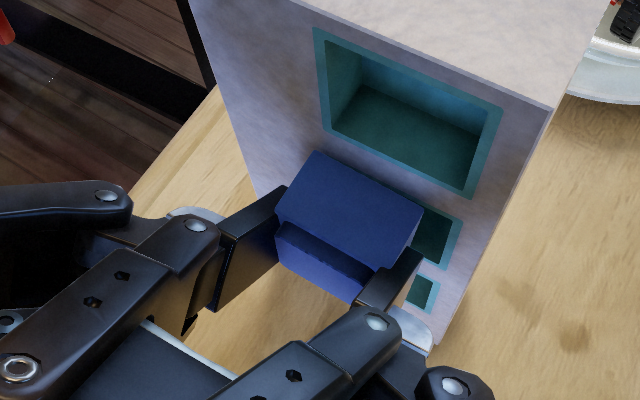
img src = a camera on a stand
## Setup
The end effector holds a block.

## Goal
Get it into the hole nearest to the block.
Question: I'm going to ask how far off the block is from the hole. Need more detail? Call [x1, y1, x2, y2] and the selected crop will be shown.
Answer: [210, 40, 520, 350]
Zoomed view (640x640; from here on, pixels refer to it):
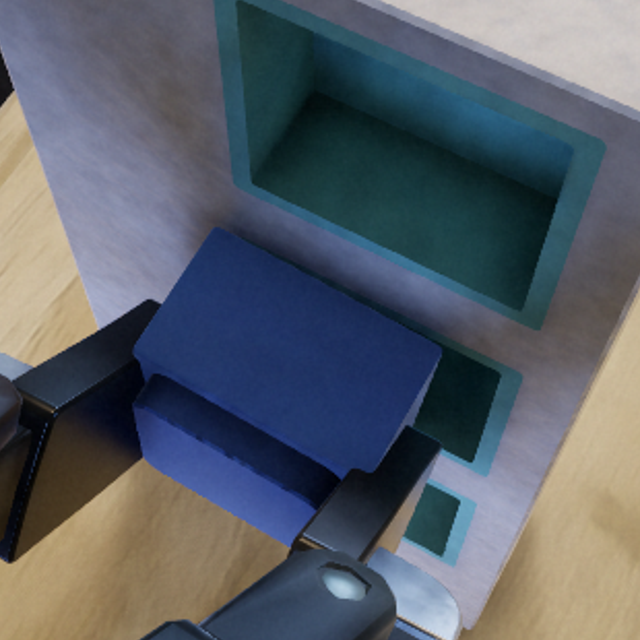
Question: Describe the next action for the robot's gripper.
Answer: Roll the block 4.2° counterclockwise, as seen from its tail end. Shift the block 7.9 mm right and 1.7 mm to the far side. Then push it straight in.
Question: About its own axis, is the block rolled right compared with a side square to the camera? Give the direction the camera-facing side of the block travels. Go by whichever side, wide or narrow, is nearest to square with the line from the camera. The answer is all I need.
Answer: No
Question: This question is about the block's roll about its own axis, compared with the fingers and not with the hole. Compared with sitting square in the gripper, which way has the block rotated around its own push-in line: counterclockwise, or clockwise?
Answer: It has rotated clockwise, by 4.0 degrees.
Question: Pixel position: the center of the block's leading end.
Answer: (319, 332)
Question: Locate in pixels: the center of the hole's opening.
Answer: (371, 365)
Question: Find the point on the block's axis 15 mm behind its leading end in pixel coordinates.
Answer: (261, 426)
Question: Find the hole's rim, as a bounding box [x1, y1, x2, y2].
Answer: [256, 252, 502, 464]
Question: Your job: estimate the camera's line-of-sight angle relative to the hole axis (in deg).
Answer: 69.0
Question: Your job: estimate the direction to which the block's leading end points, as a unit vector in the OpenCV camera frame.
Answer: [0.51, -0.80, 0.31]
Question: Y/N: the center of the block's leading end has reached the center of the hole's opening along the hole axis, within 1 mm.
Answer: Yes
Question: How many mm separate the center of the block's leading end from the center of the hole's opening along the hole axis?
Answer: 0.3 mm
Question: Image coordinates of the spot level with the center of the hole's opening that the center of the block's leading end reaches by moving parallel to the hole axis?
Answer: (321, 330)
